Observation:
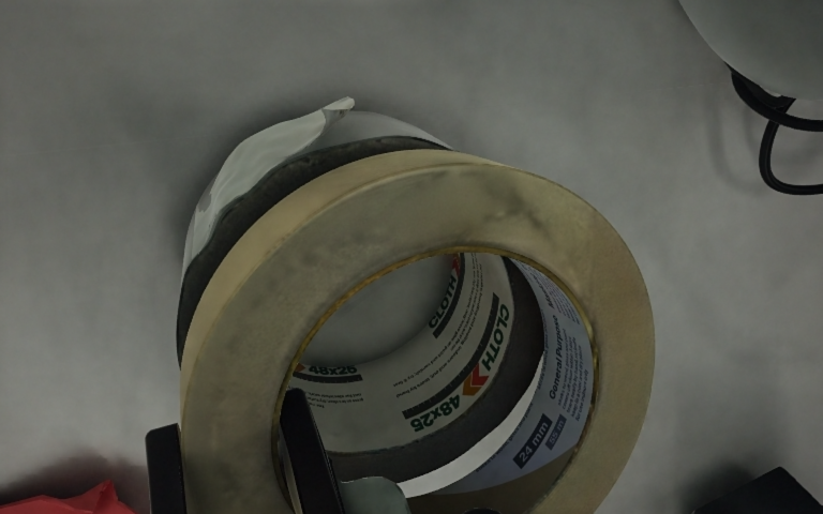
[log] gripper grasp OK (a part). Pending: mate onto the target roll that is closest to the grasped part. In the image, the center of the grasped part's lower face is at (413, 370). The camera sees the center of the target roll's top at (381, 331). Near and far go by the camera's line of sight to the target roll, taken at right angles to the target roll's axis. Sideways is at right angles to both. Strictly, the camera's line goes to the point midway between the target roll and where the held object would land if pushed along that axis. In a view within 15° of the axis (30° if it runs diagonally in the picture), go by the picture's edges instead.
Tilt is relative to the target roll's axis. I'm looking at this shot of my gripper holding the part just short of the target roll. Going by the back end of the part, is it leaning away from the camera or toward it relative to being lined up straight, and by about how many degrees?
Toward the camera, 1.6°

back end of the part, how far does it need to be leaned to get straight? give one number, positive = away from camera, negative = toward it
+1.6°

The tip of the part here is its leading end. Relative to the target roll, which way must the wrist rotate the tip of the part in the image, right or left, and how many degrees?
Right, 5.0 degrees

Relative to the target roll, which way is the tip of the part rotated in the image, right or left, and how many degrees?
Left, 5.0 degrees

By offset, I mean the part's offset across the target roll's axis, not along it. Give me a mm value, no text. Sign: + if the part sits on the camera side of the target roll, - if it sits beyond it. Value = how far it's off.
-11.8
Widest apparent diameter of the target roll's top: 394 px
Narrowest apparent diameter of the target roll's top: 339 px
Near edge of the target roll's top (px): (284, 162)
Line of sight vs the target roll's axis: 29.8 deg
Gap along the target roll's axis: 5.5 mm
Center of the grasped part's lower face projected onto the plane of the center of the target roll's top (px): (407, 360)
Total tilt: 5.2 deg
